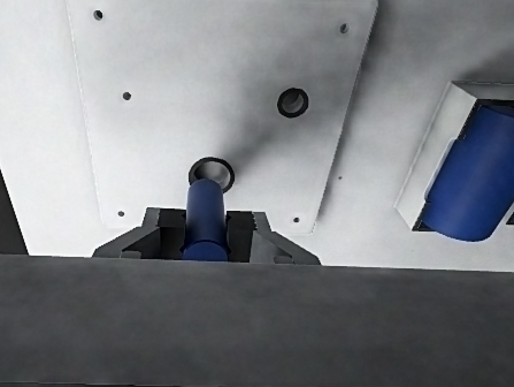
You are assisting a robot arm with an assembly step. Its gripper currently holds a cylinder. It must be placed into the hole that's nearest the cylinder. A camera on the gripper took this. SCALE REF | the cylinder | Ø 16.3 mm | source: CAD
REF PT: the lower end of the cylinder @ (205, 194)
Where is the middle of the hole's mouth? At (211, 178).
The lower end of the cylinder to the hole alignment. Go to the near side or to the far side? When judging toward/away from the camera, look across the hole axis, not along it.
Near side
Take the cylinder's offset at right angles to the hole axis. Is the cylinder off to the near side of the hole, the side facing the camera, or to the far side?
far
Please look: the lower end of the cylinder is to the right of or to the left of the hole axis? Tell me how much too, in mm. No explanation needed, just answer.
3 mm left
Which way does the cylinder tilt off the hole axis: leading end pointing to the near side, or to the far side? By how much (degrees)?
7.3° to the far side
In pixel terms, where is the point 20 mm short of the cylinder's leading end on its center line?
(205, 216)
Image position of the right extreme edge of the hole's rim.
(230, 177)
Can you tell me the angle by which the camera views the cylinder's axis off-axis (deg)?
27.0
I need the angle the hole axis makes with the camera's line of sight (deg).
31.9
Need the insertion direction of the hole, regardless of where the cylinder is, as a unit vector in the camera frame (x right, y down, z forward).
[-0.01, -0.61, 0.79]
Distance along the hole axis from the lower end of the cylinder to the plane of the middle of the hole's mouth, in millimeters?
9 mm
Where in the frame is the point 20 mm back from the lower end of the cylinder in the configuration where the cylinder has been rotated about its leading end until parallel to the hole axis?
(205, 221)
